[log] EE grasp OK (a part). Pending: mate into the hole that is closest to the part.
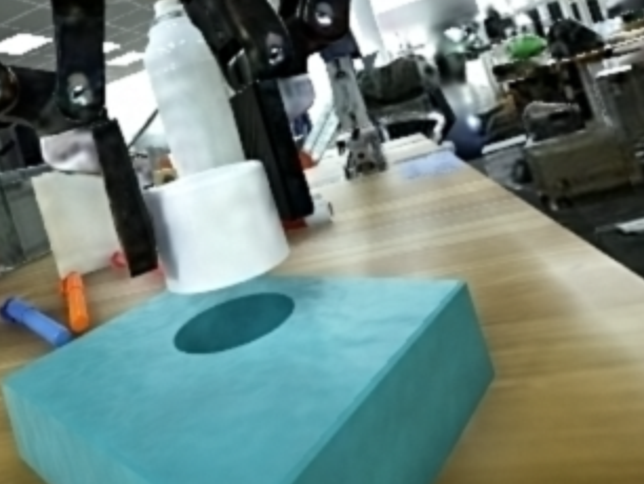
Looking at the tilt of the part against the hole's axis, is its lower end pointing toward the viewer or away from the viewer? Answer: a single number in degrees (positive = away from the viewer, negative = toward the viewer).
0
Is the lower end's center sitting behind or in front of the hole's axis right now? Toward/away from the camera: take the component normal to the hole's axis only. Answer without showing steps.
in front
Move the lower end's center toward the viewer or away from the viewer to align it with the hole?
away
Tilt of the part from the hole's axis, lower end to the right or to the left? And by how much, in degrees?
left, 1°
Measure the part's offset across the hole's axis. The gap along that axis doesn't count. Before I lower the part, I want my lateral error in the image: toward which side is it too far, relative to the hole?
The right.
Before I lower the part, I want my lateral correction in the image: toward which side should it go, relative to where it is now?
The left.
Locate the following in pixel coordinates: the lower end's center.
(228, 267)
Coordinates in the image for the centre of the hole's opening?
(233, 320)
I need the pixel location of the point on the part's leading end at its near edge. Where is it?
(234, 284)
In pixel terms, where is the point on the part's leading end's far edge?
(224, 254)
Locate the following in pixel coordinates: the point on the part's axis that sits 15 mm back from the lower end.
(213, 214)
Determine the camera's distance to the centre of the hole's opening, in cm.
14.6 cm
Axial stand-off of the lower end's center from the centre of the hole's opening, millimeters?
17.4 mm
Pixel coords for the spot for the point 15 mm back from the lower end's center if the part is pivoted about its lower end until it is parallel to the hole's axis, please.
(213, 214)
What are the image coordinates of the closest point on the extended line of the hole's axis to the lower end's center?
(216, 262)
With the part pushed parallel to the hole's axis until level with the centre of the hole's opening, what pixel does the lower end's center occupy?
(247, 329)
